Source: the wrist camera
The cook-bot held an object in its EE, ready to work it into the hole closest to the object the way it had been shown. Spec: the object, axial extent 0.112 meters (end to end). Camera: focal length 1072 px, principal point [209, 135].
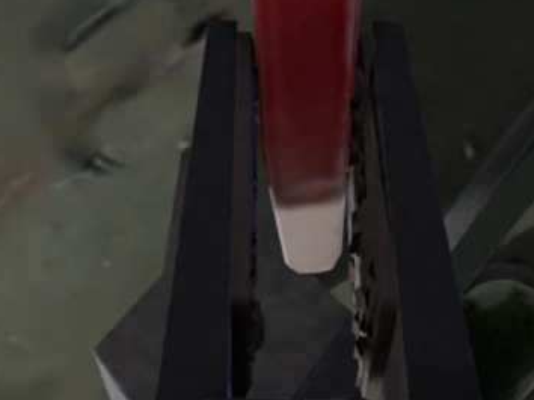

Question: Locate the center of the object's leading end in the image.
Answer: [310, 254]
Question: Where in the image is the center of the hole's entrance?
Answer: [220, 330]
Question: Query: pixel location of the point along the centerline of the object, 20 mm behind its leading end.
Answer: [308, 150]
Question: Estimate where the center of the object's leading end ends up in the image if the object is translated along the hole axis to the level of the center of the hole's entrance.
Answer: [327, 334]
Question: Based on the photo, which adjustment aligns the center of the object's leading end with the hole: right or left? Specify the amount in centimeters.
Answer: 1.78 cm left
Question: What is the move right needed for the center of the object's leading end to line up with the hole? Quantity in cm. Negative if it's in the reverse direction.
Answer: -1.78
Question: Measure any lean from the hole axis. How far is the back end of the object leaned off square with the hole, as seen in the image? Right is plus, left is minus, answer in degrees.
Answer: 8°
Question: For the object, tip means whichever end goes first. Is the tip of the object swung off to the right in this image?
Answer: No.
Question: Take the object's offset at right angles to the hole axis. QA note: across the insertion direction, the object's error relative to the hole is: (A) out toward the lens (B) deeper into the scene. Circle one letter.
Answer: A
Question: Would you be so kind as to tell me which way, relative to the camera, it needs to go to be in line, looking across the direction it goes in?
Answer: Away from the camera
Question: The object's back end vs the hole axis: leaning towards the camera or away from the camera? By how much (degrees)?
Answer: 3° towards
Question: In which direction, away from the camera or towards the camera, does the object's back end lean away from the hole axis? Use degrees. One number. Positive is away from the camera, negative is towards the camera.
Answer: -3
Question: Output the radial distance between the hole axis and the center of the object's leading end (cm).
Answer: 1.95
